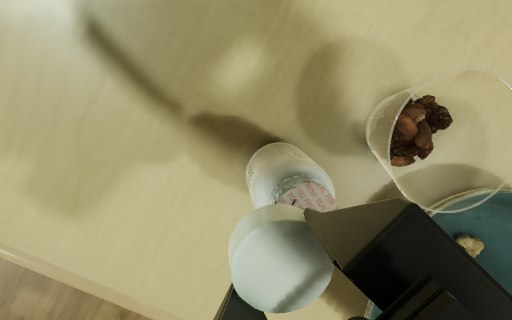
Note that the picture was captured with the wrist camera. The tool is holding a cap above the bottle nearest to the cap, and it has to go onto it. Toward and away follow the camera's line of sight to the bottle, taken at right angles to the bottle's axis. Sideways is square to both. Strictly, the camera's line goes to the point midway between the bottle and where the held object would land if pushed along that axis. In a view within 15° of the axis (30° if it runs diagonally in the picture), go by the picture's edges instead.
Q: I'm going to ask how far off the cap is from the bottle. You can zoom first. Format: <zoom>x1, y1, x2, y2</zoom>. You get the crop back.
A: <zoom>140, 100, 360, 320</zoom>
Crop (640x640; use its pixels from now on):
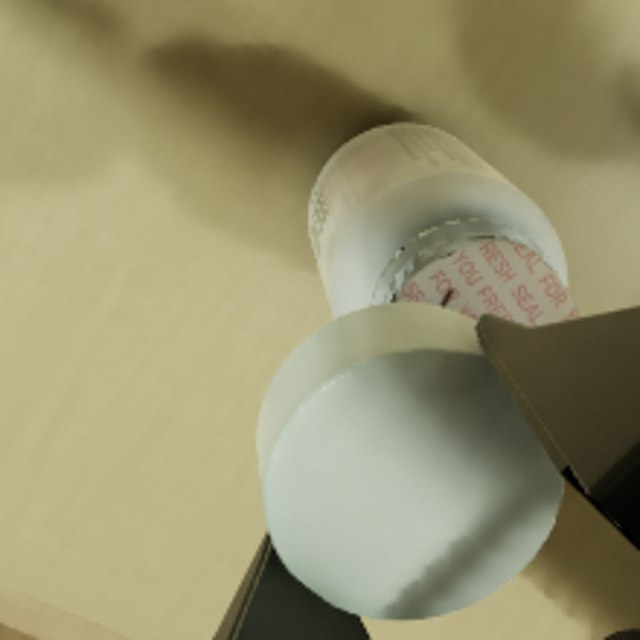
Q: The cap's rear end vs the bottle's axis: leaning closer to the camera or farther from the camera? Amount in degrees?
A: 1 degree farther
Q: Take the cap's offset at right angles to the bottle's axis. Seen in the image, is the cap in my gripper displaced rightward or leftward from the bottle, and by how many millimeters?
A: Leftward, 20.8 mm
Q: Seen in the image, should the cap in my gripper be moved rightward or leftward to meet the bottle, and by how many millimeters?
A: Rightward, 20.8 mm
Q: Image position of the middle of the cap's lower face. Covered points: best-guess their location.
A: [396, 431]
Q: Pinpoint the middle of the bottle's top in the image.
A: [486, 340]
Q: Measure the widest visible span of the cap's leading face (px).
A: 278
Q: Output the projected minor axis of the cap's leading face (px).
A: 246
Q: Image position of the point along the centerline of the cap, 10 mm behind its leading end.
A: [408, 464]
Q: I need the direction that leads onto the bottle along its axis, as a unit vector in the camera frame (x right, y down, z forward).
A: [-0.11, -0.23, 0.97]
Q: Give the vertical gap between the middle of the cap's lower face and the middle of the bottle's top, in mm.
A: 22.7
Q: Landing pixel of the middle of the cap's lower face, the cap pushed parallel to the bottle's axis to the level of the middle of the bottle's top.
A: [374, 370]
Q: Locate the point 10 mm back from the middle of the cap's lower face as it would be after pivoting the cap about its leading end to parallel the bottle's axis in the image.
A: [407, 464]
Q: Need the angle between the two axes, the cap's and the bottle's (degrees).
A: 1
